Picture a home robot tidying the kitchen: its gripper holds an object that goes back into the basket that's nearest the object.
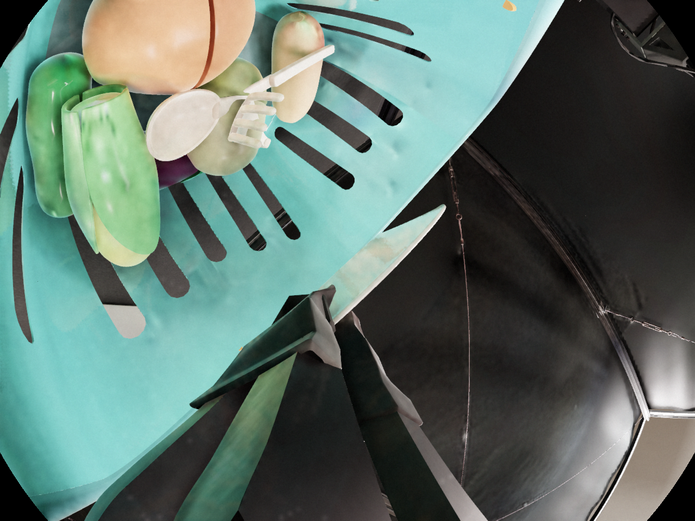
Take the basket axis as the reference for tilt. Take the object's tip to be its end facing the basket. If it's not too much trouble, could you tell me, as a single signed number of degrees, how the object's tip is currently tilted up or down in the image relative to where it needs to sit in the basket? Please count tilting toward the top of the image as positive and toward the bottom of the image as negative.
+3°
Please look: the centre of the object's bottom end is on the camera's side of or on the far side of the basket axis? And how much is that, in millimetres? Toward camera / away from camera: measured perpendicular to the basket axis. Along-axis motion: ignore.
Can't tell exactly from this view: probably between 2 mm to the camera's side and 10 mm to the far side. I'd look again from closer, or from another side.
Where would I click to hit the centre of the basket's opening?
(357, 225)
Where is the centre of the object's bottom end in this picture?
(336, 275)
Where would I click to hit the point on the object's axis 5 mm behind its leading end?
(344, 284)
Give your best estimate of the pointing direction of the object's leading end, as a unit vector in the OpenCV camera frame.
[-0.68, -0.73, 0.04]
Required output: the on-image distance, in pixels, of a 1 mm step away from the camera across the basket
0.4
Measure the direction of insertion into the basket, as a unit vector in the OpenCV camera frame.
[-0.72, -0.69, 0.04]
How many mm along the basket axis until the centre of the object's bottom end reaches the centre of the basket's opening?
7 mm
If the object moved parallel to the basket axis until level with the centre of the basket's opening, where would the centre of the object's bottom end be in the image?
(323, 263)
